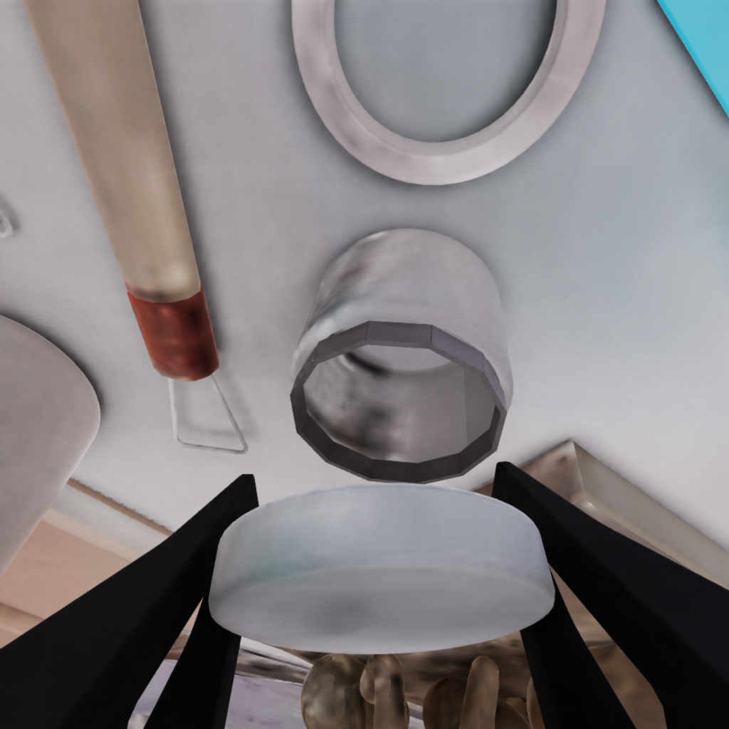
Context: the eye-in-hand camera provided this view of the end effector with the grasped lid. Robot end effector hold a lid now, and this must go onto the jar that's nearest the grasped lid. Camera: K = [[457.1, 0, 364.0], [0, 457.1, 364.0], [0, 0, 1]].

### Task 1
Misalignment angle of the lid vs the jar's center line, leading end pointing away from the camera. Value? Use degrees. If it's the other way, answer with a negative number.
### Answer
-6
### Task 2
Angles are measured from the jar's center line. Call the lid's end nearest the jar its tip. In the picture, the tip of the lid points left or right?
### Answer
left
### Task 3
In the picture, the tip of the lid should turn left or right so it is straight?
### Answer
right
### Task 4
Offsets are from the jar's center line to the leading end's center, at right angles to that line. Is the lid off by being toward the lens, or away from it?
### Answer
Toward the lens, 0.7 mm.
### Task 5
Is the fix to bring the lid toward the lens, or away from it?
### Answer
Away from the lens, 0.7 mm.
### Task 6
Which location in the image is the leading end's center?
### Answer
(379, 558)
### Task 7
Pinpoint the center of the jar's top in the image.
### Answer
(394, 423)
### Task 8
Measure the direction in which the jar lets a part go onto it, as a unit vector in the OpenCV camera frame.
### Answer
[0.13, -0.66, 0.74]
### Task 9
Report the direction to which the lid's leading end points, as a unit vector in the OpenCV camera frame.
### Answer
[-0.02, -0.74, 0.68]
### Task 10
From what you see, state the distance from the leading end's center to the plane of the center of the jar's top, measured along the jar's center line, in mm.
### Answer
35.5
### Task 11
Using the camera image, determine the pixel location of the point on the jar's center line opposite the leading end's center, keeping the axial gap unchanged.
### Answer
(379, 560)
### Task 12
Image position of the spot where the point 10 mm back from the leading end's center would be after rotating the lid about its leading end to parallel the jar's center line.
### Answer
(373, 613)
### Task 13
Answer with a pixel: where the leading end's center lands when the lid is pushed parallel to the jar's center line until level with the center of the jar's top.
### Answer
(394, 421)
